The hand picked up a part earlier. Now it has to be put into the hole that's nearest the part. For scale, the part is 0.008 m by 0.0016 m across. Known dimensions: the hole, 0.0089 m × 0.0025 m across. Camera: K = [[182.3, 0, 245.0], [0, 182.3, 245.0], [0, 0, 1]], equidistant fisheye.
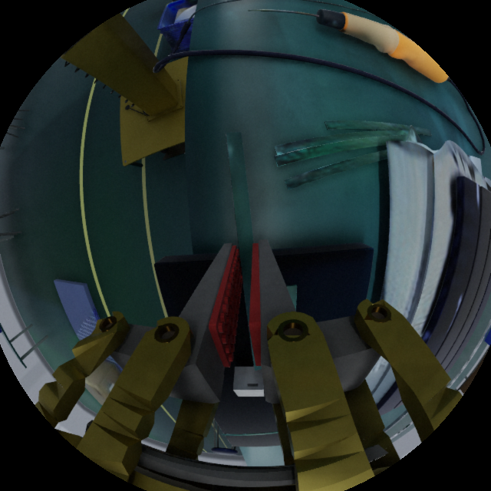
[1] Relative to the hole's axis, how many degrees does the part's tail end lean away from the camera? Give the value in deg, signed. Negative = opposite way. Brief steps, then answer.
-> If it were straight, the part would be seen about 19° from end-on
It's seen about 40° from end-on
Its tail end leans 40 - 19 = 21° farther from the camera, so its leading end points closer to the camera
So: 21

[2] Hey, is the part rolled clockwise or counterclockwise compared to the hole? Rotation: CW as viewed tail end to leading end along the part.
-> counterclockwise

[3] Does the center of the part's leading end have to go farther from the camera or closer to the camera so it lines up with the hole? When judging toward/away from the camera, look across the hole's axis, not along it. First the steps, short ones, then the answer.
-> Leading end at (259, 368), hole at (252, 385)
Gap along the axis ≈ 18.8 mm
Pushed straight in, it lands at (260, 375)
Its miss has a component of 8.2 px farther from the camera
Scale that way ≈ 1.08 px/mm
Offset = 8.2 / 1.08 = 7.6 mm
So: closer

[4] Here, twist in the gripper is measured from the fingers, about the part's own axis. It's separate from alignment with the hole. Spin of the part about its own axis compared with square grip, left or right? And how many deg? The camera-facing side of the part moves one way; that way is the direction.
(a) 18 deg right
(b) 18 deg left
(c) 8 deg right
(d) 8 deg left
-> a

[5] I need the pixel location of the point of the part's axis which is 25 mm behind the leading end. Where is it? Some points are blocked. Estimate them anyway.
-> (257, 346)

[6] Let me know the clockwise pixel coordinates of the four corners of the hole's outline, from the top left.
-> (247, 383), (258, 383), (258, 386), (246, 386)

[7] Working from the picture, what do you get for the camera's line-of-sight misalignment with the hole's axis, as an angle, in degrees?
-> 14

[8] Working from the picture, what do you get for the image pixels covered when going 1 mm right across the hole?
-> 1.2

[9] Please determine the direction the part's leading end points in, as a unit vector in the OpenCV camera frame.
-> [0.11, 0.97, 0.20]

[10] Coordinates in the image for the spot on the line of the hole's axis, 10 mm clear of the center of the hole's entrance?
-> (251, 382)
